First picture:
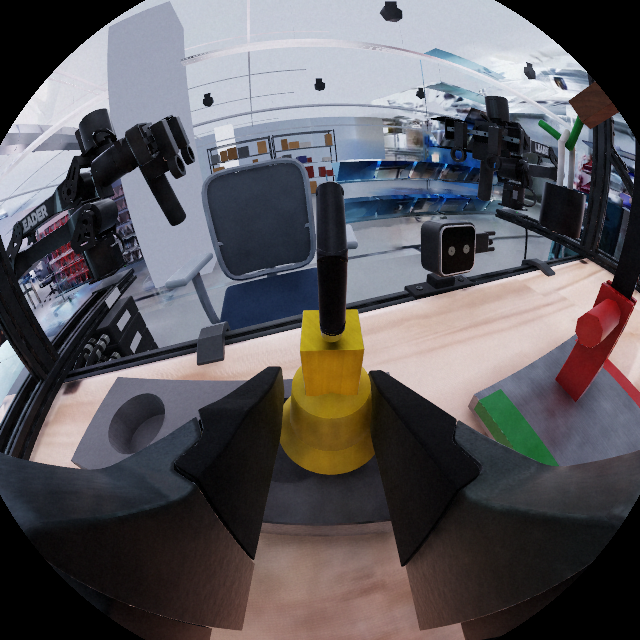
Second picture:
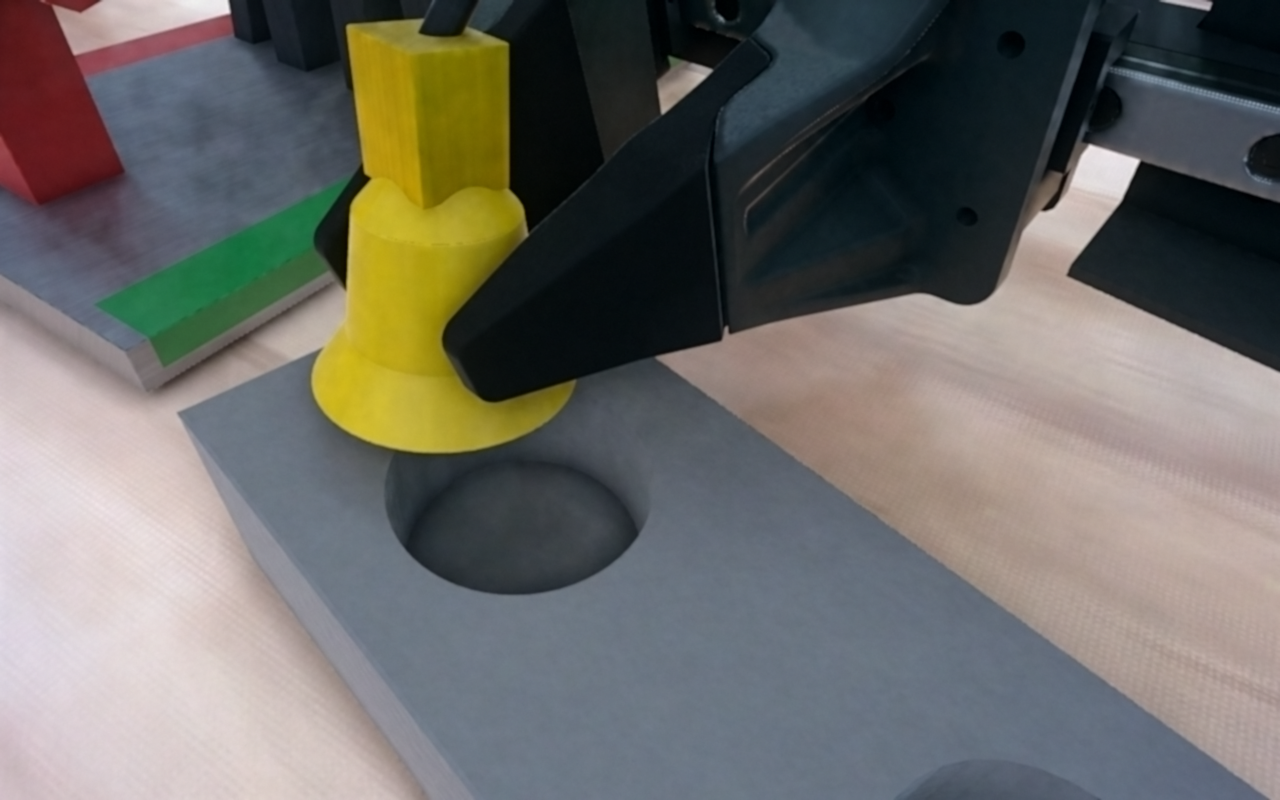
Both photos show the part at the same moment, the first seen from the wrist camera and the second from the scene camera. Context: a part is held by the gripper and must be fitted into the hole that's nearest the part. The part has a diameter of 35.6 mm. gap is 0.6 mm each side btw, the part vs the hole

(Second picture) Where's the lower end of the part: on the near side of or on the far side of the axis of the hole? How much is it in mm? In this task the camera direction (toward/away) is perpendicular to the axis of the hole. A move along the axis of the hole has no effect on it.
Far side, 14 mm
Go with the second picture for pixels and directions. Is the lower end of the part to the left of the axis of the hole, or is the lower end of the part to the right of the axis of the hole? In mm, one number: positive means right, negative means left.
-9
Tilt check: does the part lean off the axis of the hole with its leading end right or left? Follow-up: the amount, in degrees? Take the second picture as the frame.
Left, 2°
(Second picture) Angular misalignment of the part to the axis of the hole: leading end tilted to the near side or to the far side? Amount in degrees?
Near side, 7°
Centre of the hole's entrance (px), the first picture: (288, 436)
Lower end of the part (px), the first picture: (331, 423)
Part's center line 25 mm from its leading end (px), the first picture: (331, 380)
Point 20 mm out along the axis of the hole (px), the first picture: (275, 405)
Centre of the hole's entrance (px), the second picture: (522, 476)
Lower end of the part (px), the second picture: (449, 367)
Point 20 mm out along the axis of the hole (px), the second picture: (519, 371)
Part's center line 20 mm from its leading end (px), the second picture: (441, 236)
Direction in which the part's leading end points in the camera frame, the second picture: [-0.11, 0.78, 0.61]
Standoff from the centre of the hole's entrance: 9 mm
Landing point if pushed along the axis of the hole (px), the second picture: (454, 410)
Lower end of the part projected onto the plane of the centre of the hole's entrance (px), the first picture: (332, 435)
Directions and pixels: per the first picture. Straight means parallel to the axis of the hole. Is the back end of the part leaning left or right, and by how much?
Right, 3°
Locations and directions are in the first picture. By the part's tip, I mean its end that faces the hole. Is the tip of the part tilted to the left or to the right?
The tip is tilted to the left.
